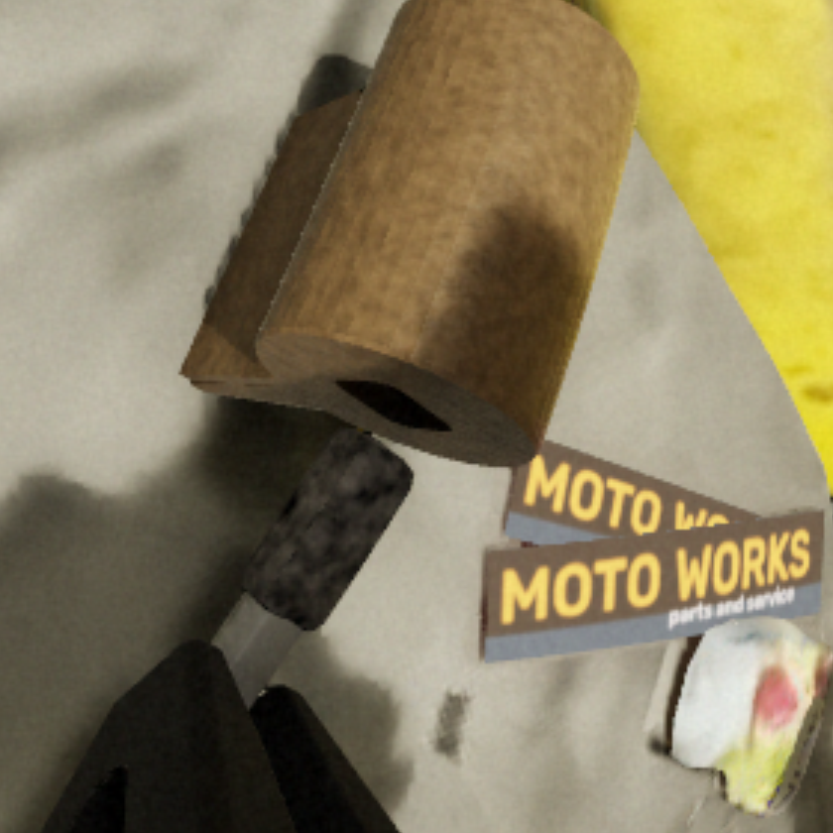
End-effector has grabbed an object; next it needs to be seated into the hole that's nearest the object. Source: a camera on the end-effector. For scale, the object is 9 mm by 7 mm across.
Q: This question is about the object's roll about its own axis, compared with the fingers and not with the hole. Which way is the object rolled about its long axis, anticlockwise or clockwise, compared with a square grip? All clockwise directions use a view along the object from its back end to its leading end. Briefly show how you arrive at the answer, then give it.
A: Across its leading end, its midline runs from (354, 425) to (406, 465)
Square in the fingers, that would run from (349, 423) to (411, 467)
So it's rolled about 14° clockwise
=> Clockwise
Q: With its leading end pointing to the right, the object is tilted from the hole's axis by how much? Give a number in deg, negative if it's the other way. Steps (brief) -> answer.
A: Leading end at (381, 445)
20 mm back along its center line: (273, 613)
If it were straight, that would be at (302, 630)
The difference has a component of 34.4 px to the left
At about 10.04 px/mm, that's 34.4 / 10.04 = 3.4 mm
Its back end leans asin(3.4 / 20) = 10° that way, so its leading end points to the right
=> 10
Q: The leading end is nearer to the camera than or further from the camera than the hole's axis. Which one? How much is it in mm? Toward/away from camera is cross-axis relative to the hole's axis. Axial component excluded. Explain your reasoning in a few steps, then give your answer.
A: Leading end at (381, 445), hole at (393, 405)
Gap along the axis ≈ 5.7 mm
Pushed straight in, it lands at (401, 394)
Its miss has a component of 13.3 px nearer to the camera
Scale that way ≈ 2.52 px/mm
Offset = 13.3 / 2.52 = 5.3 mm
=> Nearer, 5.3 mm
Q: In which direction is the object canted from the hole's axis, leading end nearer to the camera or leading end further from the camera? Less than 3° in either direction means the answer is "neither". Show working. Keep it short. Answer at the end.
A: If it were straight, the object would be seen about 78° from end-on
It's seen about 83° from end-on
Its back end leans 83 - 78 = 5° further from the camera, so its leading end points nearer to the camera
=> Nearer
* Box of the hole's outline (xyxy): [334, 379, 451, 431]
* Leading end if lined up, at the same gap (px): (373, 454)
